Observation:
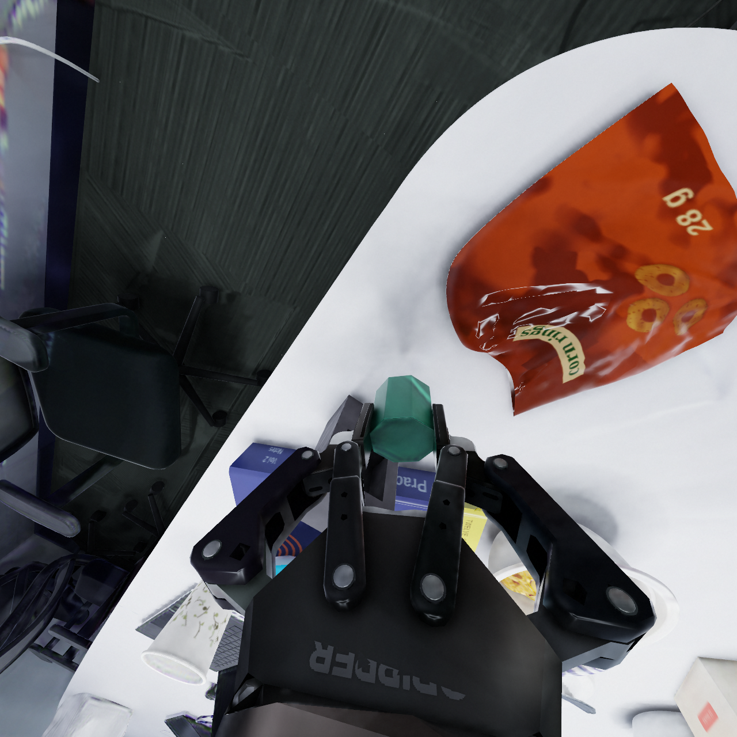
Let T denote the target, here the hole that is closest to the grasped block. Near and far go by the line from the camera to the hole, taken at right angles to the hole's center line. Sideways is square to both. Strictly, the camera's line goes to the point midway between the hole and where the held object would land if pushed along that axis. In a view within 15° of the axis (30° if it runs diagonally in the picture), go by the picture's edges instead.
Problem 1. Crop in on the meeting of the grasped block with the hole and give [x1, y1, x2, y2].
[300, 370, 460, 530]
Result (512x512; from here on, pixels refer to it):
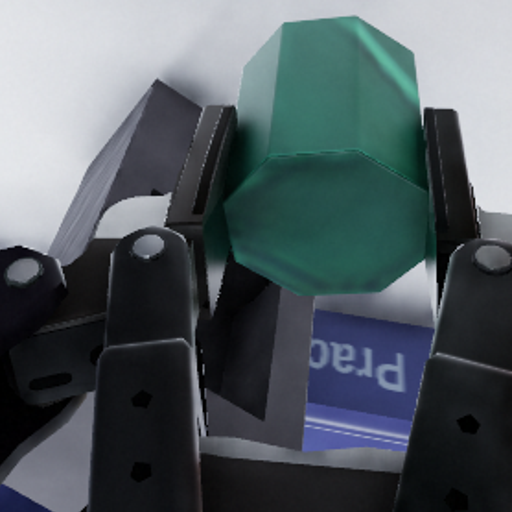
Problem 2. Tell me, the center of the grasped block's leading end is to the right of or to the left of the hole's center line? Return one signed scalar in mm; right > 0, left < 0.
-3.2
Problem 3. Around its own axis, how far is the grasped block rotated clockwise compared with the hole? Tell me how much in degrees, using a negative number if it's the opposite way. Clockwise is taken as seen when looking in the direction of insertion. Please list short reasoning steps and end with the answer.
Across its leading end, its midline runs from [239, 180] to [309, 220]
Matched to the hole, that would run from [240, 177] to [309, 223]
So it's rolled about 6° counterclockwise
Answer: -6
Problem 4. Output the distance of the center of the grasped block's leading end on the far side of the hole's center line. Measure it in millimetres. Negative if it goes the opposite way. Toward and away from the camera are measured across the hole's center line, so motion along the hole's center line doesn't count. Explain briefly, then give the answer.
Leading end at [275, 200], hole at [203, 295]
Gap along the axis ≈ 32.2 mm
Pushed straight in, it lands at [194, 284]
Its miss has a component of 0.4 px to the far side
Scale that way ≈ 3.03 px/mm
Offset = 0.4 / 3.03 = 0.1 mm
Answer: 0.1
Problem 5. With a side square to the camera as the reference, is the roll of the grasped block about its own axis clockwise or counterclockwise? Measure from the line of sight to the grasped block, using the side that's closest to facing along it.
counterclockwise
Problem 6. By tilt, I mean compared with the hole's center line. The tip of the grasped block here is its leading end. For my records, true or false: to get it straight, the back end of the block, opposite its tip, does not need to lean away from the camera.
False
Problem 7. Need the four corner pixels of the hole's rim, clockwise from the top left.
[152, 187], [283, 270], [264, 423], [102, 325]
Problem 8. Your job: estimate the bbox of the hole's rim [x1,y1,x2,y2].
[102, 187, 283, 423]
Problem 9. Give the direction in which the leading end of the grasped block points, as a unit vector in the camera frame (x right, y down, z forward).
[-0.54, 0.65, 0.53]
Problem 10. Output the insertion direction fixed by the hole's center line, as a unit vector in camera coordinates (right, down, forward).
[-0.55, 0.70, 0.45]
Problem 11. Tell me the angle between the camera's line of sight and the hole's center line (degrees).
48°
